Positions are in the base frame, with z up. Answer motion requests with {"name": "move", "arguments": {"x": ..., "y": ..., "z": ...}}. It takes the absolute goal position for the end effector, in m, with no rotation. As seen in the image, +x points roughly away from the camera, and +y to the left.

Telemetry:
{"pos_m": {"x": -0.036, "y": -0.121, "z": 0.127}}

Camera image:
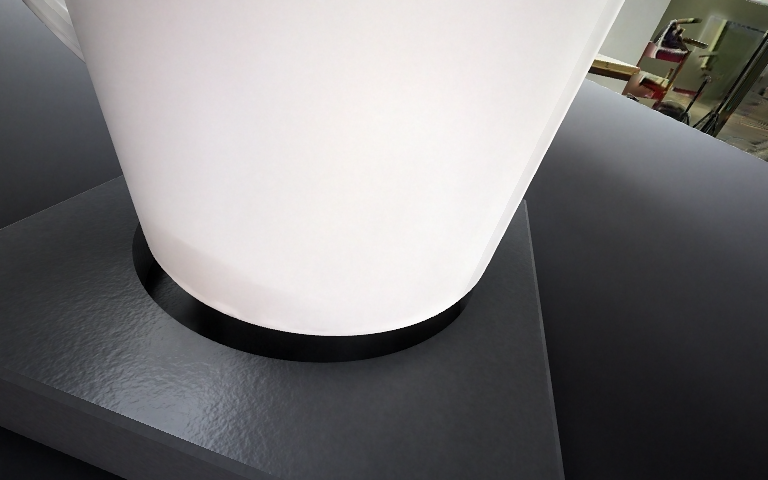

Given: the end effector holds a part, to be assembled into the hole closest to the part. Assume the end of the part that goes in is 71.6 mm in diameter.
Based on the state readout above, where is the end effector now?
{"x": -0.036, "y": -0.121, "z": 0.127}

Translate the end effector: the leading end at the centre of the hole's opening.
{"name": "move", "arguments": {"x": -0.033, "y": -0.119, "z": 0.122}}
